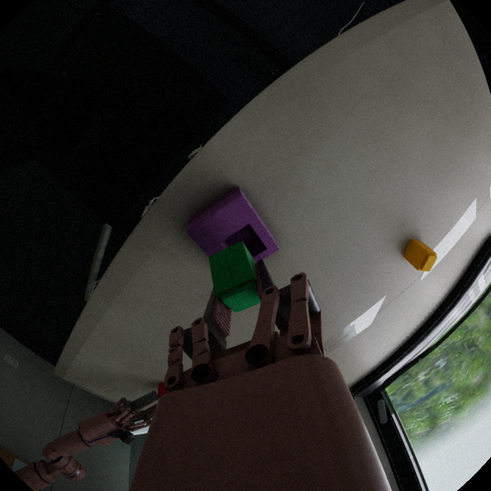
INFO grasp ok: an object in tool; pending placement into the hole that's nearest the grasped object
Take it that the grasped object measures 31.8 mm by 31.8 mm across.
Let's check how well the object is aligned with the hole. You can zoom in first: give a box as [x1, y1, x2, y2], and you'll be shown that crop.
[160, 200, 300, 340]
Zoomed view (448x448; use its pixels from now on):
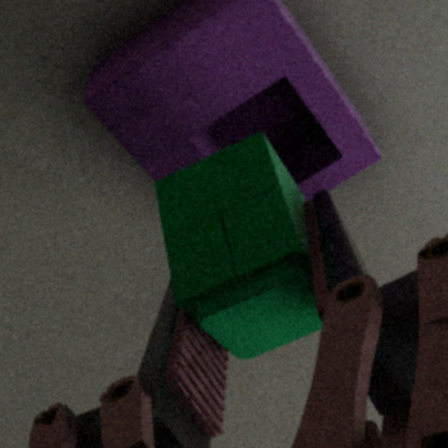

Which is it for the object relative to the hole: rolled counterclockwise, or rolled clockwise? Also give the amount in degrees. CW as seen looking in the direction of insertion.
8° clockwise

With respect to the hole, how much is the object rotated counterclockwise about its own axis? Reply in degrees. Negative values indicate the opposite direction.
-8

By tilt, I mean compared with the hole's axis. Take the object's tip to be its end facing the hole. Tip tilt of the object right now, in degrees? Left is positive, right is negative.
+5°

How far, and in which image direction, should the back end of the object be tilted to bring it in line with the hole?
5° to the left

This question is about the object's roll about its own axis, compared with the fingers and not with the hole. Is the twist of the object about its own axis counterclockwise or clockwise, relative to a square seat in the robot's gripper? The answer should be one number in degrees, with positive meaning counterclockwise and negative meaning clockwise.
-1

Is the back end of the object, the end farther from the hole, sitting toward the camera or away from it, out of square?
Away from it

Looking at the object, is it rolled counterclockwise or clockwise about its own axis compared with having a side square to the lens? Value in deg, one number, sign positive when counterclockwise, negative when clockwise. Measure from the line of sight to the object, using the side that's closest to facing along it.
15

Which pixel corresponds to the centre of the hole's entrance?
(267, 147)

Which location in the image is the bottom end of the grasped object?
(232, 190)

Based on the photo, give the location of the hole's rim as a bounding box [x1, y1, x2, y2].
[189, 75, 343, 212]

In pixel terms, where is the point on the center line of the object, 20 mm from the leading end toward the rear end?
(247, 247)

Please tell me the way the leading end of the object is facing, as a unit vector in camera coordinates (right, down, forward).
[-0.24, -0.69, 0.69]

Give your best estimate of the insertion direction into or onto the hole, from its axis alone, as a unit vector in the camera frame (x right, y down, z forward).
[-0.12, -0.50, 0.86]

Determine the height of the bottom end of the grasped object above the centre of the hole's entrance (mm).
19.9

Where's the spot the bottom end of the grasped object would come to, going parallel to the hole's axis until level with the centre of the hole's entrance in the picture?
(227, 152)

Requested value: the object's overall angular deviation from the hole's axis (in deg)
16
